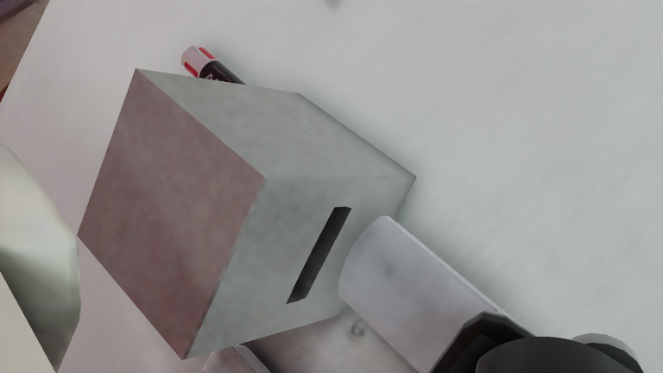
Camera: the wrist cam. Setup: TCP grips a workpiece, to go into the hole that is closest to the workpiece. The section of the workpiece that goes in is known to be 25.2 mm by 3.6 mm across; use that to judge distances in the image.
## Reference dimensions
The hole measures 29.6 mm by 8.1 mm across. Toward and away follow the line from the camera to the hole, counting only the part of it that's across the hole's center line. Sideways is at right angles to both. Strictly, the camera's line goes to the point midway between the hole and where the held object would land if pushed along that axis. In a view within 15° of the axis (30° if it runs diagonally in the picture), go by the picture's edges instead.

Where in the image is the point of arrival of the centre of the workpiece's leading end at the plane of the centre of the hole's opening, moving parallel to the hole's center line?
(336, 233)

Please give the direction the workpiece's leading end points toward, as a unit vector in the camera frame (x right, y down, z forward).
[-0.68, -0.57, 0.46]

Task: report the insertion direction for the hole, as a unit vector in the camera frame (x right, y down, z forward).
[-0.68, -0.53, 0.50]

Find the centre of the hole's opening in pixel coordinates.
(318, 255)

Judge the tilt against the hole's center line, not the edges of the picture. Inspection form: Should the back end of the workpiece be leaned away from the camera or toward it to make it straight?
The back end should be leaned 3° toward the camera.

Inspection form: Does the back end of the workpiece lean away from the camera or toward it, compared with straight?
The back end leans 3° away from the camera.

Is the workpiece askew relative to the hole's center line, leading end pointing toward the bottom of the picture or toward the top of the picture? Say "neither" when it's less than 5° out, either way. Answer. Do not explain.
neither

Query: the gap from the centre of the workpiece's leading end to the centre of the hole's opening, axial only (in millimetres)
6.4 mm

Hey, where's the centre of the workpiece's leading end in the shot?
(353, 248)

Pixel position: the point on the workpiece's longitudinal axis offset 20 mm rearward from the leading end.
(413, 300)

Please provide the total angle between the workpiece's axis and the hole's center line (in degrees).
3°
